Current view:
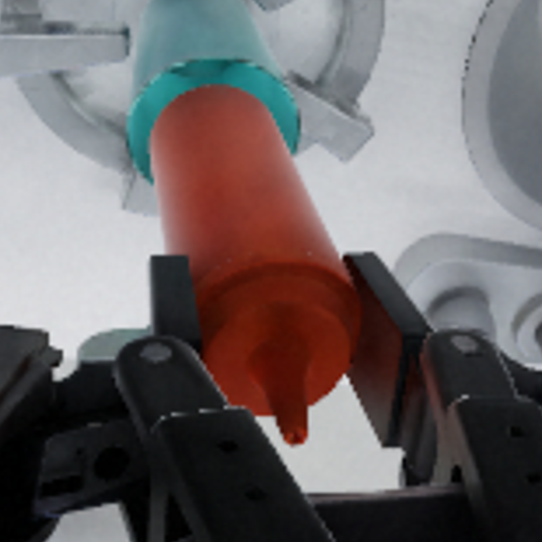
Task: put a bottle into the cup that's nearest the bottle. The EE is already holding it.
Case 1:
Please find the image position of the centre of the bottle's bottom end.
(214, 145)

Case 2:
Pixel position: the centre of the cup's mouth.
(213, 134)

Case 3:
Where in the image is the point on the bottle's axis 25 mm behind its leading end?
(228, 188)

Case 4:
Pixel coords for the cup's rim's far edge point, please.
(223, 202)

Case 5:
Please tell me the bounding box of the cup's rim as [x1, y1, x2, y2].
[129, 59, 297, 202]

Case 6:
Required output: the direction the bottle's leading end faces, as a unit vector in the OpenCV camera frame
[0.01, -0.53, 0.85]

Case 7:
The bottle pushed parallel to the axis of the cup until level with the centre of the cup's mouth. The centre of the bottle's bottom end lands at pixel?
(212, 135)

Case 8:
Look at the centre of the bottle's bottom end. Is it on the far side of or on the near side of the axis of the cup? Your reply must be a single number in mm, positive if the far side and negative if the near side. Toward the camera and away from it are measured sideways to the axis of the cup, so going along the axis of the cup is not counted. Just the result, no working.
0

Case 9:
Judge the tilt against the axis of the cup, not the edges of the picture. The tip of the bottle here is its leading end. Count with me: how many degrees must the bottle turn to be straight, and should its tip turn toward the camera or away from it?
7.7 degrees, toward the camera.

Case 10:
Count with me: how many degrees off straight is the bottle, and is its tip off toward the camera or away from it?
7.7 degrees, away from the camera.

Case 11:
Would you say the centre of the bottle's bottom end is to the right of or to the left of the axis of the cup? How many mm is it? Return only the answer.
0 mm

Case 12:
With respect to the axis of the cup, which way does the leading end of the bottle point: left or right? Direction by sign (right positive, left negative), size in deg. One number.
-4.0
